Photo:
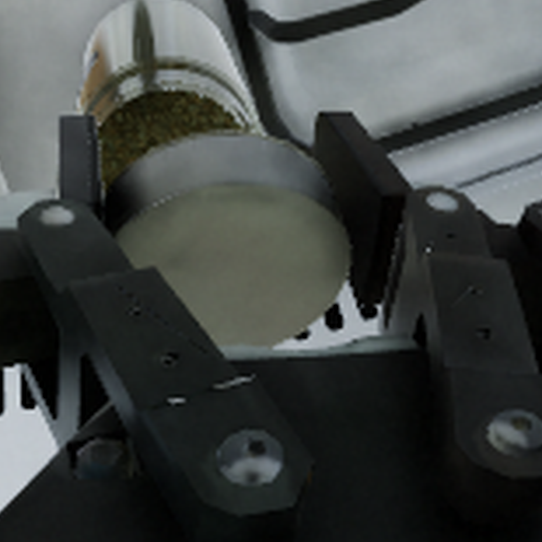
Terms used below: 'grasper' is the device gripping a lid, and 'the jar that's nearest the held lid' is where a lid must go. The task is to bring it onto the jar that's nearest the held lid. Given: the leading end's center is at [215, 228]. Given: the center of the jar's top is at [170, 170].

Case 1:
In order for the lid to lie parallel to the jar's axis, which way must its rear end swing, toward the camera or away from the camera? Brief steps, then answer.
Leading end at [215, 228]
10 mm back along its center line: [222, 267]
If it were straight, that would be at [220, 253]
The difference has a component of 14.7 px away from the camera
At about 4.99 px/mm, that's 14.7 / 4.99 = 2.9 mm
Its rear end leans asin(2.9 / 10) = 17° that way, so its leading end points toward the camera
Answer: toward
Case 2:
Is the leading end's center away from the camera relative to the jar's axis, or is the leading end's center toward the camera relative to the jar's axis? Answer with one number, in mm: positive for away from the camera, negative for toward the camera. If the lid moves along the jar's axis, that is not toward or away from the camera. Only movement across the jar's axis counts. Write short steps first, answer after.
Leading end at [215, 228], jar at [170, 170]
Gap along the axis ≈ 32.7 mm
Pushed straight on, it lands at [202, 162]
Its miss has a component of 1.9 px toward the camera
Scale that way ≈ 4.22 px/mm
Offset = 1.9 / 4.22 = 0.5 mm
Answer: -0.5
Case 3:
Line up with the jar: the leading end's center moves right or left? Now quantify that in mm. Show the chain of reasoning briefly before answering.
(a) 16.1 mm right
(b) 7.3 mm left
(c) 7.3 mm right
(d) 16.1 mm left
Leading end at [215, 228], jar at [170, 170]
Gap along the axis ≈ 32.7 mm
Pushed straight on, it lands at [202, 162]
Its miss has a component of 33.1 px right
Scale that way ≈ 4.56 px/mm
Offset = 33.1 / 4.56 = 7.3 mm
Answer: b
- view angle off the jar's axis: 22 degrees
